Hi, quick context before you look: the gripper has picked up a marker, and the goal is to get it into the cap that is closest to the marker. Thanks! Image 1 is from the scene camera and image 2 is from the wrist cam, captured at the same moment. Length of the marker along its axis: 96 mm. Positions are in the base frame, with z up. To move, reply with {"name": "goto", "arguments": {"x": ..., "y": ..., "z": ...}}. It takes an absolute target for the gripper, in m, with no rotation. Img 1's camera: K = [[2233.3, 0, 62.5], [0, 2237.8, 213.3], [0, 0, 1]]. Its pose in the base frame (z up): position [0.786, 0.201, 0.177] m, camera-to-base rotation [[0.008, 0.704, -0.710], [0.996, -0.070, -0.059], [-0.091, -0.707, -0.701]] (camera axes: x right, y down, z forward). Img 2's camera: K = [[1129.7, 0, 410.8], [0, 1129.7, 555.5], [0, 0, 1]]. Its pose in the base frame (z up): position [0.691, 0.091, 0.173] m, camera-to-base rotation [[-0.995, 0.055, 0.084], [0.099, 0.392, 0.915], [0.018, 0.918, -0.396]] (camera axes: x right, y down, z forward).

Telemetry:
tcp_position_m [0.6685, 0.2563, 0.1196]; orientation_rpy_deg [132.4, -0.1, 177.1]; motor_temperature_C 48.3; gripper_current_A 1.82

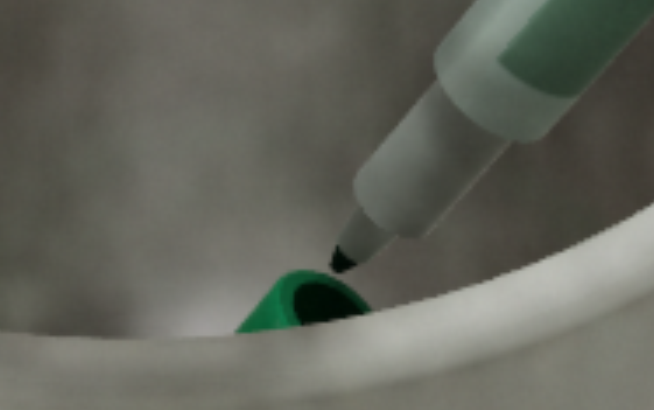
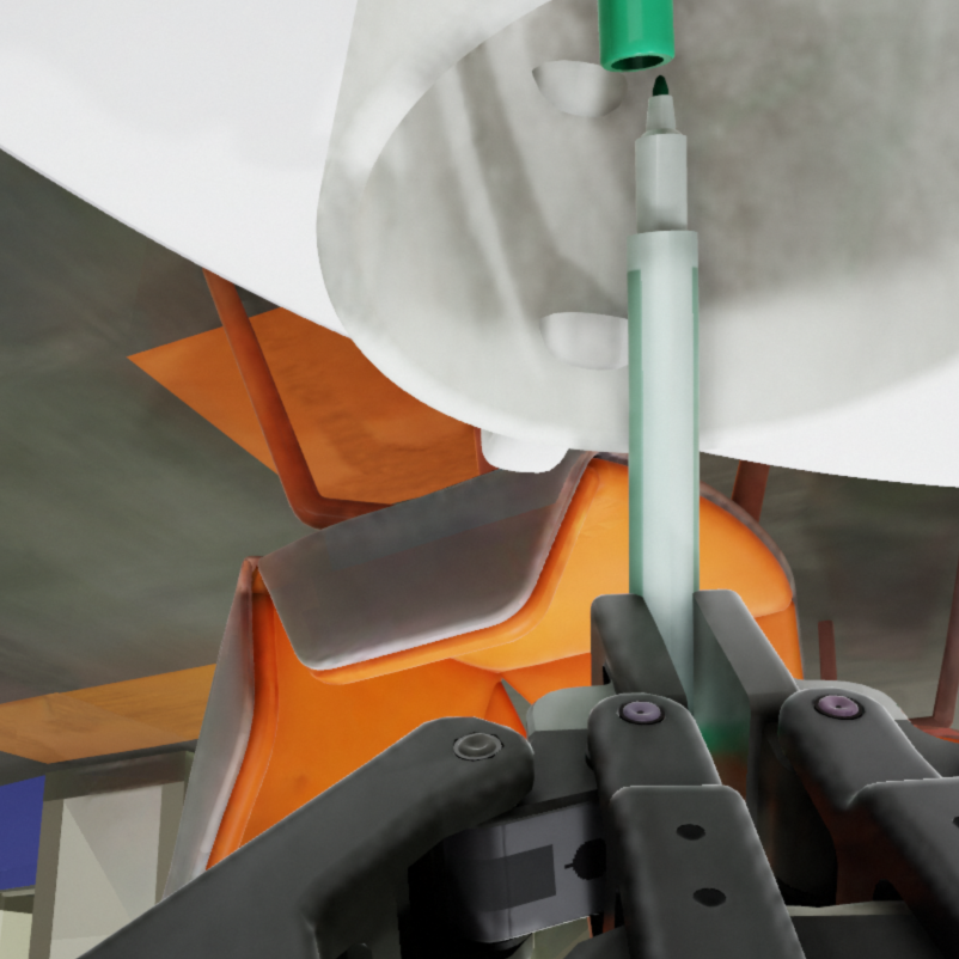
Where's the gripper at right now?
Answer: [0.6685, 0.2563, 0.1196]
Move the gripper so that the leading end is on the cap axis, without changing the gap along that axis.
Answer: {"name": "goto", "arguments": {"x": 0.6715, "y": 0.2570, "z": 0.1192}}
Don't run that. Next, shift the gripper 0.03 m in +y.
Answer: {"name": "goto", "arguments": {"x": 0.6685, "y": 0.2863, "z": 0.1196}}
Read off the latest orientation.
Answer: [132.4, -0.1, 177.1]
